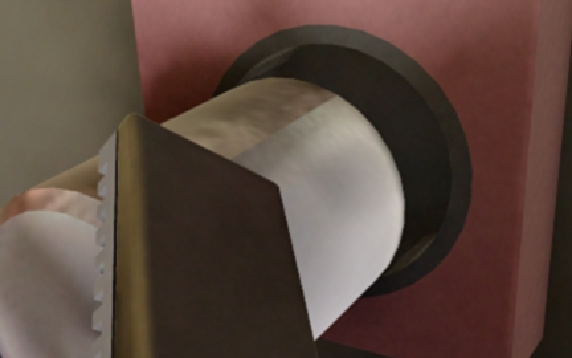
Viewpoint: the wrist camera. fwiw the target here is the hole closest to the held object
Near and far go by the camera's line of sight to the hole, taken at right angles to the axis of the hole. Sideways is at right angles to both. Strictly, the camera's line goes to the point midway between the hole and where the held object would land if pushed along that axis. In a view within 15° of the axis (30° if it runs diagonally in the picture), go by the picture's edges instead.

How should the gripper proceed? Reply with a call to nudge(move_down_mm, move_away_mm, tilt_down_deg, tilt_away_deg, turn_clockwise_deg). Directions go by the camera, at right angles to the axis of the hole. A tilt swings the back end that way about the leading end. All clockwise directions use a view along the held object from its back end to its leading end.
nudge(0.0, -5.7, 0, 0, 0)
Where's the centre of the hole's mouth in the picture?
[323, 168]
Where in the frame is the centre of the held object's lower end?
[290, 192]
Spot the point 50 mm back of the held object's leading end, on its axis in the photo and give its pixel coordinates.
[124, 310]
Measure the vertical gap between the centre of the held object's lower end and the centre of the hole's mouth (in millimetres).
5 mm
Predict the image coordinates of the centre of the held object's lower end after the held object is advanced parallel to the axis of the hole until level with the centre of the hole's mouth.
[302, 183]
